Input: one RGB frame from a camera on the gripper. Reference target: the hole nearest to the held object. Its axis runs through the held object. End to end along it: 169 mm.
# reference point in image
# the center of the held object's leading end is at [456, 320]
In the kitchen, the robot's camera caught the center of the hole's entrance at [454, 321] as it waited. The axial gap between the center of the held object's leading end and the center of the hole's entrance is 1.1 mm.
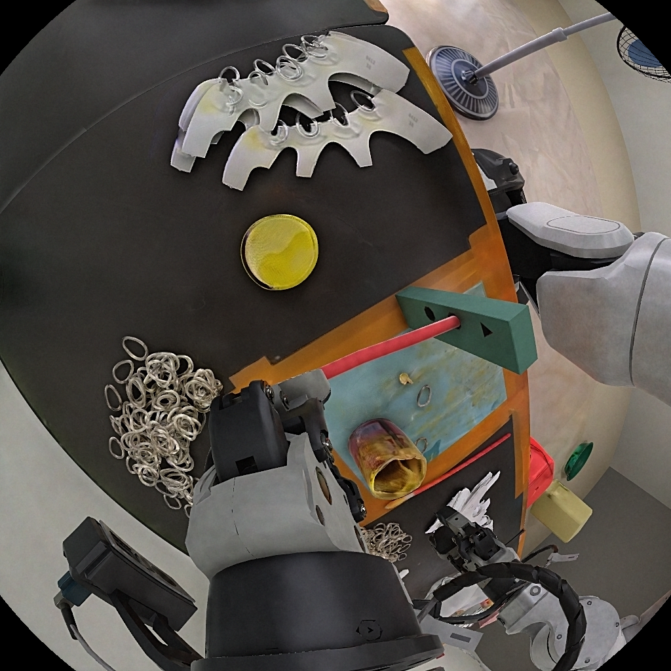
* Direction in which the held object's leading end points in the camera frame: [0.91, -0.38, 0.17]
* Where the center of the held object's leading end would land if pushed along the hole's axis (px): [457, 320]
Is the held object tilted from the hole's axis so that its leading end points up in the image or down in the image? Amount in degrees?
Down, 7 deg
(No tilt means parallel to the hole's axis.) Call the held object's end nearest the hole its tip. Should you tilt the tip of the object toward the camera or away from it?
toward
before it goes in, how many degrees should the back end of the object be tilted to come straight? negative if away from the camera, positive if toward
-5°
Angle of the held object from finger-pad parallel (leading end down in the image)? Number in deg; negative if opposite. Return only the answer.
3
